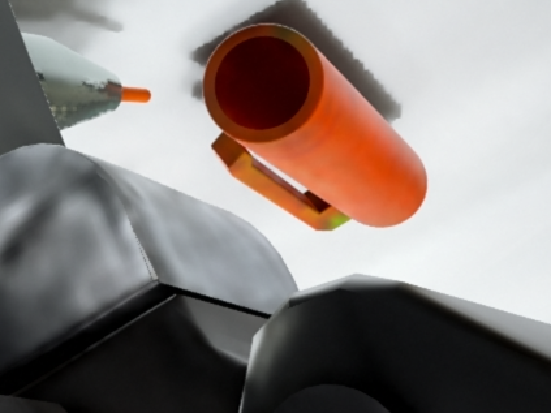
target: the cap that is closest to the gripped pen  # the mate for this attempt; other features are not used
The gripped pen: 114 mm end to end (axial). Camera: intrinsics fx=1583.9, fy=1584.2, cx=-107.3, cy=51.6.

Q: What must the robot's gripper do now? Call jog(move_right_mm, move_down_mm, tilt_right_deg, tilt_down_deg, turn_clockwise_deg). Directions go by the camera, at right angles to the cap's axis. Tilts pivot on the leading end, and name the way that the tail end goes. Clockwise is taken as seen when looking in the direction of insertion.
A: jog(7.2, -3.8, 9, -9, 0)
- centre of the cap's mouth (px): (261, 82)
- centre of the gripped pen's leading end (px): (144, 95)
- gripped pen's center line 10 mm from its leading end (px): (91, 91)
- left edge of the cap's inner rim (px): (214, 88)
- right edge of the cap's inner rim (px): (310, 77)
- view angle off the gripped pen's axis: 27°
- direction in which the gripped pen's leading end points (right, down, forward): [0.59, 0.06, 0.80]
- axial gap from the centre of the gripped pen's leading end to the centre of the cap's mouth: 15 mm
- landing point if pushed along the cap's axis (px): (193, 127)
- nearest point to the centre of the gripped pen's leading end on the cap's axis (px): (218, 46)
